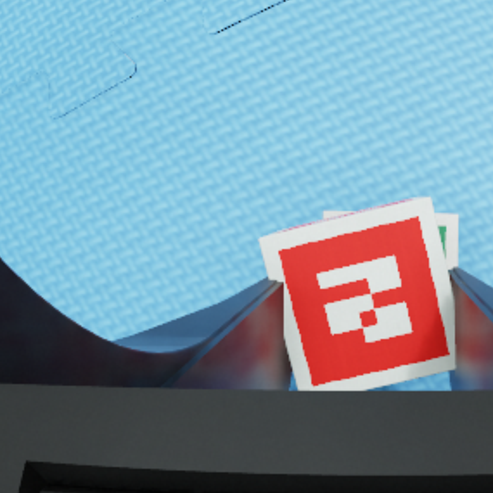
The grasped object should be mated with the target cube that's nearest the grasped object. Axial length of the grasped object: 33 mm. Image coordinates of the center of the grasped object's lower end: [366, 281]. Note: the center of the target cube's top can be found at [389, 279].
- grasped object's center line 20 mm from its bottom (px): [365, 293]
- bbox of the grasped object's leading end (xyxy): [281, 196, 450, 363]
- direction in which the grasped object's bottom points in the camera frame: [0.06, -0.18, 0.98]
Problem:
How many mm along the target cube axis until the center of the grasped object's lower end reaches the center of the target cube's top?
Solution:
Unclear from nearly end-on: probably 1 to 18 mm. A look from the side would help.
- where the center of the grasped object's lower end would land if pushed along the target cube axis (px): [367, 282]
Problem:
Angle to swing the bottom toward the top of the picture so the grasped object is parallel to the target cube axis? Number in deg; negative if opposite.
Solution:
-11
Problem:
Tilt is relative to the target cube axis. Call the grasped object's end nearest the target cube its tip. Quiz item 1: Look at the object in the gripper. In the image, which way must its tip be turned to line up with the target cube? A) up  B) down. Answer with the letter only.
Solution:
B
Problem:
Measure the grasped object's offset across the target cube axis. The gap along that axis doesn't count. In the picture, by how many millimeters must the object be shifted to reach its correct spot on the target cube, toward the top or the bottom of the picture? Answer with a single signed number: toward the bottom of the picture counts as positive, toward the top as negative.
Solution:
-1 mm
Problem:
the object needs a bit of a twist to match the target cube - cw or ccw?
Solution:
cw
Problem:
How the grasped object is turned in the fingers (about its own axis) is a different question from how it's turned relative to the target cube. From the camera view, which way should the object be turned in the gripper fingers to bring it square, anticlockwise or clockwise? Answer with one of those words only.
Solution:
clockwise
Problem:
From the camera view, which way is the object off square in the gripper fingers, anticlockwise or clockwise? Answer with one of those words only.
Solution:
anticlockwise
